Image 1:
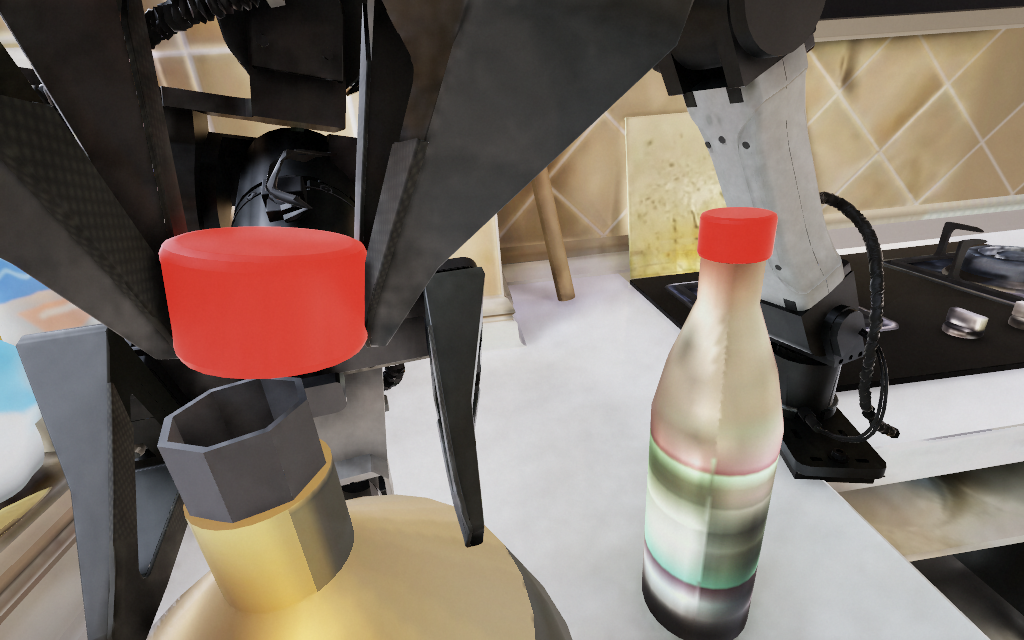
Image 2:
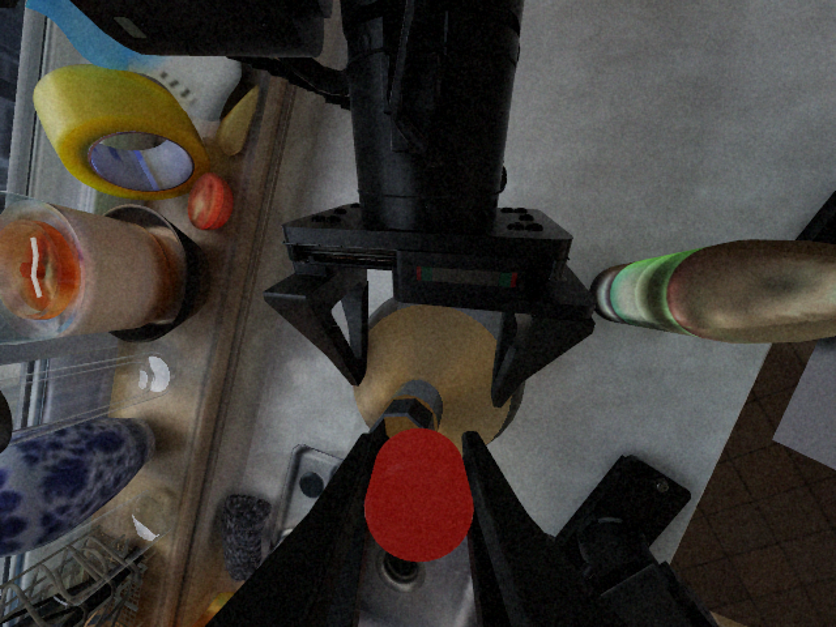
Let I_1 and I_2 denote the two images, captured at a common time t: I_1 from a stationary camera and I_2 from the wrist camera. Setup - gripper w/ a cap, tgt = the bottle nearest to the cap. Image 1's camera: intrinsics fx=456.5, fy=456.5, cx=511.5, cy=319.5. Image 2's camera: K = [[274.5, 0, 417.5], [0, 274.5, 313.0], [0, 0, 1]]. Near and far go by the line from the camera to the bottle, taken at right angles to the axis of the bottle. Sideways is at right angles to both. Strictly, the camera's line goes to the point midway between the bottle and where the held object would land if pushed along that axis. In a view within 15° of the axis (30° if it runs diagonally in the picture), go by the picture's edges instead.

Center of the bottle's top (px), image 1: (236, 408)
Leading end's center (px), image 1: (279, 344)
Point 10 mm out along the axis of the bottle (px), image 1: (220, 363)
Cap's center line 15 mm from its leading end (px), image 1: (273, 267)
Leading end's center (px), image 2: (419, 469)
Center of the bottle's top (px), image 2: (398, 443)
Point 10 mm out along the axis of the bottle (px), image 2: (391, 457)
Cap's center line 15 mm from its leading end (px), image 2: (418, 500)
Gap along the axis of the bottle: 12 mm
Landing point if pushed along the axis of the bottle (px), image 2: (424, 450)
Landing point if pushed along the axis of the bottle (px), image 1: (295, 398)

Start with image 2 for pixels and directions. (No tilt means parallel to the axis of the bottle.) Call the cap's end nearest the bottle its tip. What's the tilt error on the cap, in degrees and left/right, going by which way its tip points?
10° left

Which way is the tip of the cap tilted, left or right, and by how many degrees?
Left, 10 degrees
